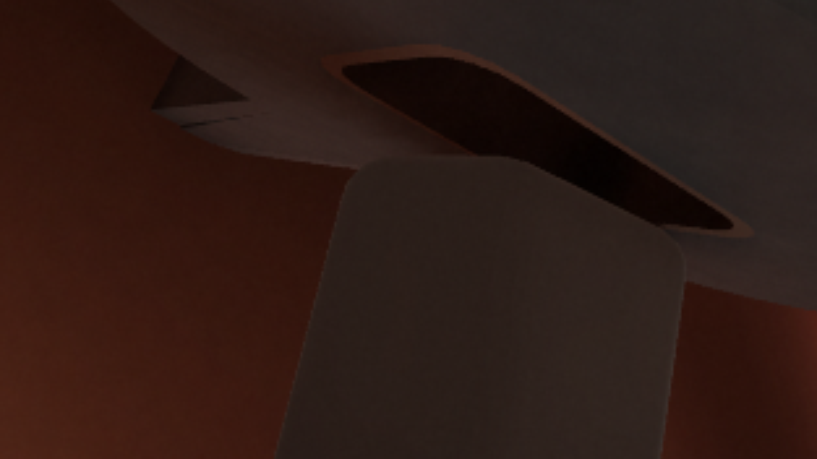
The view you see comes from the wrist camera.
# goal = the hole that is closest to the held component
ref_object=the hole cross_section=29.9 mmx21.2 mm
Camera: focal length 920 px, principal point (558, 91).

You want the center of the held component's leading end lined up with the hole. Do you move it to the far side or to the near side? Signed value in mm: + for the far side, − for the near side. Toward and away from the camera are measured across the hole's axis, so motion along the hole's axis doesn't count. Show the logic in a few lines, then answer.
Leading end at (532, 192), hole at (538, 151)
Gap along the axis ≈ 2.0 mm
Pushed straight in, it lands at (540, 170)
Its miss has a component of 16.9 px to the far side
Scale that way ≈ 2.78 px/mm
Offset = 16.9 / 2.78 = 6.1 mm
Answer: -6.1

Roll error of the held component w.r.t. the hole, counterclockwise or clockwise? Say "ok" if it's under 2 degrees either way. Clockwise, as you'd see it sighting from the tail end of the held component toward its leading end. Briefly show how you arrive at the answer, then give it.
Across its leading end, its midline runs from (457, 189) to (617, 195)
Matched to the hole, that would run from (473, 195) to (602, 188)
So it's rolled about 13° clockwise
Answer: clockwise

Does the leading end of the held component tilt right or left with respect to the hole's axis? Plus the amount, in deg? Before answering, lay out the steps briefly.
Leading end at (532, 192)
10 mm back along its center line: (509, 311)
If it were straight, that would be at (488, 306)
The difference has a component of 21.1 px right
At about 12.34 px/mm, that's 21.1 / 12.34 = 1.7 mm
Its tail end leans asin(1.7 / 10) = 10° that way, so its leading end points left
Answer: left, 10 degrees

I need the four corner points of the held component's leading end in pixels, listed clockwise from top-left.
(350, 145), (518, 144), (693, 233), (541, 224)

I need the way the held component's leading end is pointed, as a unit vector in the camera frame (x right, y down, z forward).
[0.18, -0.94, 0.30]

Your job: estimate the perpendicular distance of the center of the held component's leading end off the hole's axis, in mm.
6.1 mm
